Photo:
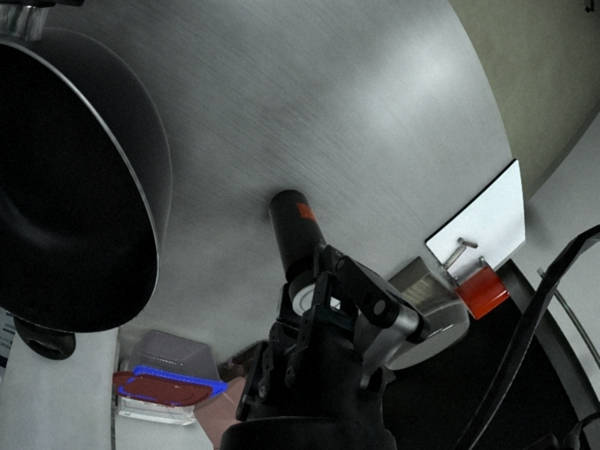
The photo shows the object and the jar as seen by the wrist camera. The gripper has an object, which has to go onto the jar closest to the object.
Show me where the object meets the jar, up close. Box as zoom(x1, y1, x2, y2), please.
zoom(250, 220, 360, 330)
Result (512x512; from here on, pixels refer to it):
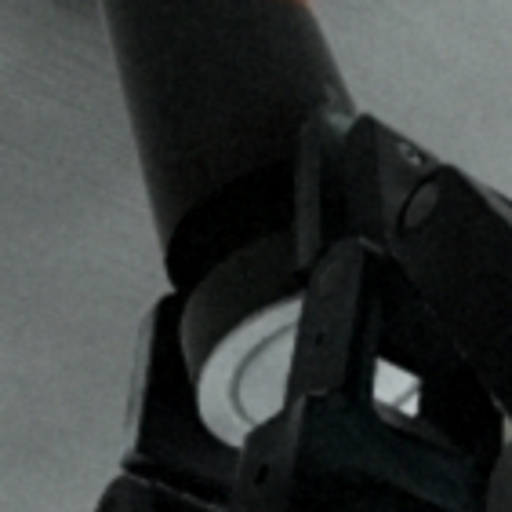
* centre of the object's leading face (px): (310, 312)
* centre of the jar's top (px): (284, 243)
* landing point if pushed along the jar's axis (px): (280, 222)
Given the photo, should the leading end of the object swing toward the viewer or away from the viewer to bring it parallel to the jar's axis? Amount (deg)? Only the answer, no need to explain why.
toward, 4 deg
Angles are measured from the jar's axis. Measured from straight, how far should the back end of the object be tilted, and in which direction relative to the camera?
4°, away from the camera
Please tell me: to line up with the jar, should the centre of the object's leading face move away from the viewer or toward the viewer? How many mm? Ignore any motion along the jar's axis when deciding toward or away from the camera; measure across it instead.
away, 5.8 mm
